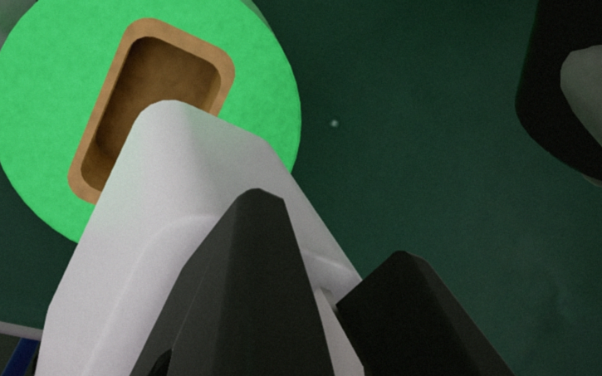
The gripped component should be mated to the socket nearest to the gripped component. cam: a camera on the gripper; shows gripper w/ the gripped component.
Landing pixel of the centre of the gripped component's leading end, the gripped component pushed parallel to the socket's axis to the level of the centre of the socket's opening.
(179, 100)
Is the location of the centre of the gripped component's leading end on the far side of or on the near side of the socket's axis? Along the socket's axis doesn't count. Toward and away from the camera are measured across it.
near side
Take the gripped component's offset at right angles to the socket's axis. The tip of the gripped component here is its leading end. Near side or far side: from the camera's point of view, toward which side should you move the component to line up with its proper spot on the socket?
Far side
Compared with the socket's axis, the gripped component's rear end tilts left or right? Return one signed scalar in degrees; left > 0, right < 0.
-5.5
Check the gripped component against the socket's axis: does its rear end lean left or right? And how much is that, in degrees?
5.5° right
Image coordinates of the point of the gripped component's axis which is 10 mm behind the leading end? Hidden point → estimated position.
(165, 268)
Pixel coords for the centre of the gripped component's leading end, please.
(162, 243)
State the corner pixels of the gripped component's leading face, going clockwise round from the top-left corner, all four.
(150, 86), (290, 150), (171, 375), (35, 335)
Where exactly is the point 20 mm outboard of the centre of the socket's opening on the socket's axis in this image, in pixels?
(145, 147)
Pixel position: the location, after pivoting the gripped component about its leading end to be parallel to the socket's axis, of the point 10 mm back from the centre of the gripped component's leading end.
(158, 270)
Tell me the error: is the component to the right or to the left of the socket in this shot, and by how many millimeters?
To the right, 7.4 millimeters
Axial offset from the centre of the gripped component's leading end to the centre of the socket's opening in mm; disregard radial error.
98.9 mm
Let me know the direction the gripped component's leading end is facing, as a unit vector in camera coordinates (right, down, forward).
[-0.23, -0.36, 0.90]
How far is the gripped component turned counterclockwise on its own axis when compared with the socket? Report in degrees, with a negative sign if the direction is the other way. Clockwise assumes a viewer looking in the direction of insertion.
-2.1
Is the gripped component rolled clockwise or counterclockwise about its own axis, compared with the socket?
clockwise
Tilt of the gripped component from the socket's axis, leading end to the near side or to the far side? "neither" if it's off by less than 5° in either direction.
neither
